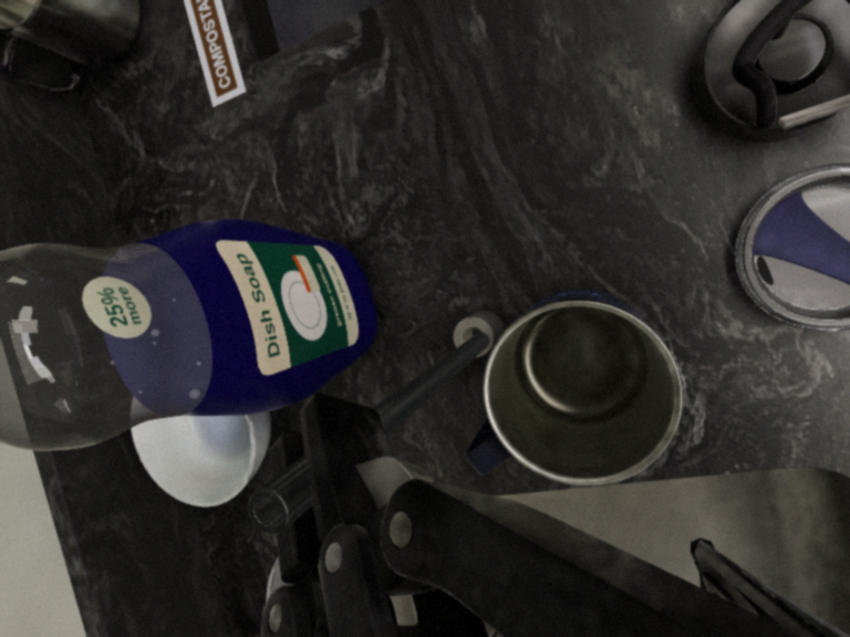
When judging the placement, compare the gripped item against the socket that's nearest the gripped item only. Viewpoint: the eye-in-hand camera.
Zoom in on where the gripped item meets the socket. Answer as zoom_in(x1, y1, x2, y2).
zoom_in(440, 280, 560, 400)
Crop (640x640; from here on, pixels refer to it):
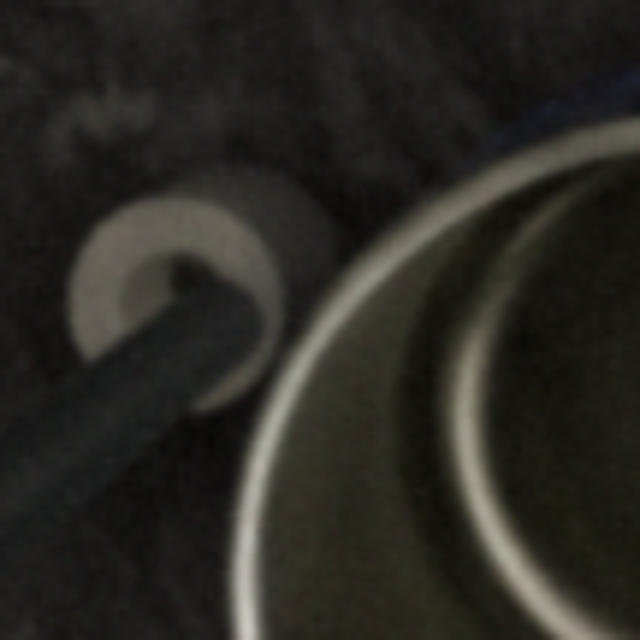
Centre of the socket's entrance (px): (174, 306)
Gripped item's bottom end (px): (220, 323)
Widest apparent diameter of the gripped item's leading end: 88 px
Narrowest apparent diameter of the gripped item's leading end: 84 px
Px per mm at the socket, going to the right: 8.4
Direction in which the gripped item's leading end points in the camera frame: [0.32, -0.13, 0.94]
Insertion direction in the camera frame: [0.31, -0.12, 0.94]
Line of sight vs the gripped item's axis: 16 deg

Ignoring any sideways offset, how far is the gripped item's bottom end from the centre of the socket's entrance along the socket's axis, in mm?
Hard to tell from this far: about 0 to 21 mm. A closer look would settle it.
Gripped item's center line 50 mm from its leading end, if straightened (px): (116, 404)
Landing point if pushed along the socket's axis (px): (223, 320)
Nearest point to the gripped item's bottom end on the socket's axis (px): (171, 308)

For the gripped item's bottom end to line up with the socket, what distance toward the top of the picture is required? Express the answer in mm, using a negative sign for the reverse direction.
1.4

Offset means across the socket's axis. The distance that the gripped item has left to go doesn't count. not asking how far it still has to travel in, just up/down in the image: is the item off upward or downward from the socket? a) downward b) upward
a

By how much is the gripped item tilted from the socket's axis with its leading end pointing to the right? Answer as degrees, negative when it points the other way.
0

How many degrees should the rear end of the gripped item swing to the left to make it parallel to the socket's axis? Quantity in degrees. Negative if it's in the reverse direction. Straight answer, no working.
0
